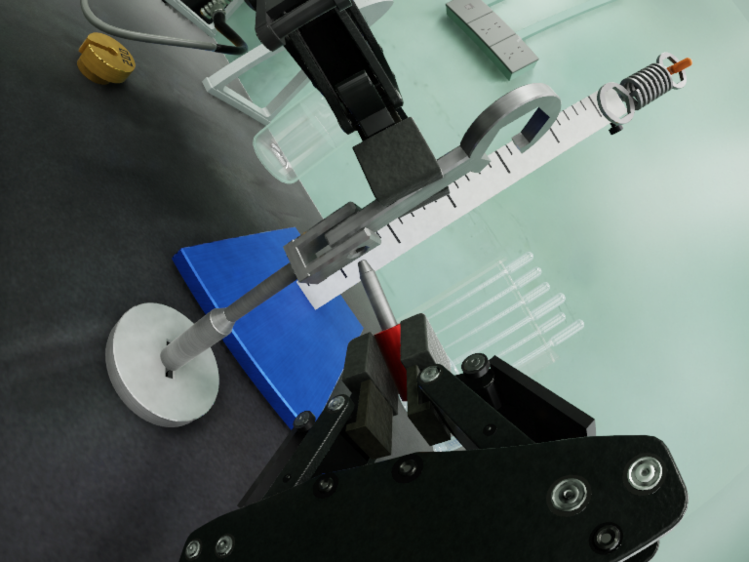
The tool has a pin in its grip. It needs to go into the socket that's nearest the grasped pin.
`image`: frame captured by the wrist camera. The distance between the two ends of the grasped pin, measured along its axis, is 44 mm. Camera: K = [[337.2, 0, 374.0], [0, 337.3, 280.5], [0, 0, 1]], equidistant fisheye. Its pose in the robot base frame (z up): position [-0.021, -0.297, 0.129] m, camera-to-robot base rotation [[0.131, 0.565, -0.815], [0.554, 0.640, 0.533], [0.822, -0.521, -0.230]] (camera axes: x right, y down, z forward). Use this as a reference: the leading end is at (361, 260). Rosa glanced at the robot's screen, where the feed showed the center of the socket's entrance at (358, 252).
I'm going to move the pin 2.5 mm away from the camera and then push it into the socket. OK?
Not yet. That move goes the wrong way. Tilt the pin's rear end 4.4 degrees right and 5.1 degrees towards the camera, pivoting on its leading end. Move the pin 2.5 mm towards the camera. Then push it straight in.

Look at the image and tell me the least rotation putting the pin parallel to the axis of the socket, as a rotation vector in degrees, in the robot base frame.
[4, -4, -4]

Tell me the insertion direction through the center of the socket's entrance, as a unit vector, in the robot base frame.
[-0.72, -0.69, 0.03]
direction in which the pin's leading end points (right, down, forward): [-0.39, -0.91, 0.12]
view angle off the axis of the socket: 72.3 degrees
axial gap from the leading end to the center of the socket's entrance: 2.2 mm
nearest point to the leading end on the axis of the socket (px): (361, 258)
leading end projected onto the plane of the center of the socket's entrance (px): (358, 254)
